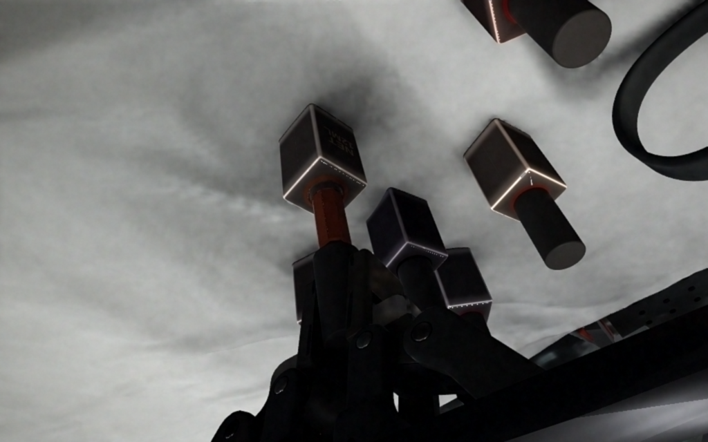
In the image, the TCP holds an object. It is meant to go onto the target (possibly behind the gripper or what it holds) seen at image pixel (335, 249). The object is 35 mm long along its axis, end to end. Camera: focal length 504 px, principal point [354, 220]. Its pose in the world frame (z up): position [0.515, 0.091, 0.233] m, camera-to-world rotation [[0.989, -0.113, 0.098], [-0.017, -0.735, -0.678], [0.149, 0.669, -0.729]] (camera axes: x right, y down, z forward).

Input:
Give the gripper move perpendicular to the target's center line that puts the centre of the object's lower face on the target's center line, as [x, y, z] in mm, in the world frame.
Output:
[0.4, -2.9, 0.0]
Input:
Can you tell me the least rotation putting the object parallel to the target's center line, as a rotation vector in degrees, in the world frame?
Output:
[-3, 0, 0]
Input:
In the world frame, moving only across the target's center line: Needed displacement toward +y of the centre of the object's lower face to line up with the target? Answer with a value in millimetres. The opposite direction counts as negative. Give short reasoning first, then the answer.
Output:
Move to the right ≈ 0.2 mm, along [1.00, 0.08, 0.00]
Move further from the camera ≈ 2.9 mm, along [0.08, -1.00, 0.00]
y: 0.2 × 0.08 + 2.9 × -1.0 = -2.9 mm
Answer: -2.9
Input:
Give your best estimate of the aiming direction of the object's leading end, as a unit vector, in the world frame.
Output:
[0.00, 0.05, -1.00]
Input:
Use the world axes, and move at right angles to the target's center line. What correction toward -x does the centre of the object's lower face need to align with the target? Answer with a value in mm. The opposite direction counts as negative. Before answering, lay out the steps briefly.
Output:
Move to the right ≈ 0.2 mm, along [1.00, 0.08, 0.00]
Move further from the camera ≈ 2.9 mm, along [0.08, -1.00, 0.00]
x: 0.2 × 1.0 + 2.9 × 0.08 = 0.4 mm
Answer: -0.4
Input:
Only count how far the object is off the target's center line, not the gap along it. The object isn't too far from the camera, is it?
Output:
No, it isn't.
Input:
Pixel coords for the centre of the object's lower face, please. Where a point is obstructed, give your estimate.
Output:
[336, 257]
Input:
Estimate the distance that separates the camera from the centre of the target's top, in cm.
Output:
18.6 cm
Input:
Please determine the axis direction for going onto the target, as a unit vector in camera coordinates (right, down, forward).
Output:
[-0.15, -0.67, 0.73]
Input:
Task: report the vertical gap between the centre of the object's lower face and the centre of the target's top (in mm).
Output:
7.1
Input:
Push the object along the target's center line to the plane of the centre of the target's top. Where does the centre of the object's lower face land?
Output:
[334, 243]
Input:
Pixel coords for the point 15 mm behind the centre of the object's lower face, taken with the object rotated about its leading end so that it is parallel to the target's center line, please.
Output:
[342, 290]
